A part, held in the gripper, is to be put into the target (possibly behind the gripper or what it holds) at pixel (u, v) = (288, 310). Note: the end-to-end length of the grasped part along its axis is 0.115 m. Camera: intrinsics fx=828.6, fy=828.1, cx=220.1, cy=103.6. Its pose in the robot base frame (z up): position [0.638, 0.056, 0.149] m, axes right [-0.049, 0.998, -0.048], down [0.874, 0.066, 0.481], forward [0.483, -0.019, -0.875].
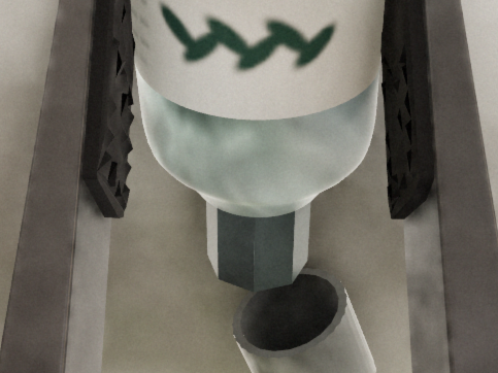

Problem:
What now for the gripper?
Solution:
Tilt the part's rear end 19° to the left and 6° further from the camera, pivoting on its leading end. Shift the part 1 mm to the right. Then guide it straight in.
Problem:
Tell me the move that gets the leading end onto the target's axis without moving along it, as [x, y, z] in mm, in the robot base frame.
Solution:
[-0.6, 1.4, 0.4]
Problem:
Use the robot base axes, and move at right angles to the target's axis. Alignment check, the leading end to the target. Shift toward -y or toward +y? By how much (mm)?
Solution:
+y, 1 mm
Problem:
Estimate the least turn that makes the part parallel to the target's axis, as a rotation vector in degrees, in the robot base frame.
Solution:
[1, -1, 20]
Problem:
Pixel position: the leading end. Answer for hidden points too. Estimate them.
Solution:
(257, 257)
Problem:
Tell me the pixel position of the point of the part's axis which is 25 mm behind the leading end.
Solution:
(257, 152)
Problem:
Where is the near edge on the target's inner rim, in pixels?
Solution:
(304, 344)
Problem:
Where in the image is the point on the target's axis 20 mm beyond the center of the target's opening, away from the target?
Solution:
(256, 237)
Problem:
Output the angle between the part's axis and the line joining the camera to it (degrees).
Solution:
49°
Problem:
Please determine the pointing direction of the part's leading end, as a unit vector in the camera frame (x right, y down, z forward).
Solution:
[0.02, 0.86, 0.50]
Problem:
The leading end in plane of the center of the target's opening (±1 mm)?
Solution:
No
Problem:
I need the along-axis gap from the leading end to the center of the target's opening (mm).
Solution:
15 mm
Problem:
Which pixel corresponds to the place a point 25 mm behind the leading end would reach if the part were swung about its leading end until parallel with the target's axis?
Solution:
(211, 157)
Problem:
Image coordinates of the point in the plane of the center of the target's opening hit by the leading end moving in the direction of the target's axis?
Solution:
(281, 311)
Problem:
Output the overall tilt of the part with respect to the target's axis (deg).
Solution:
20°
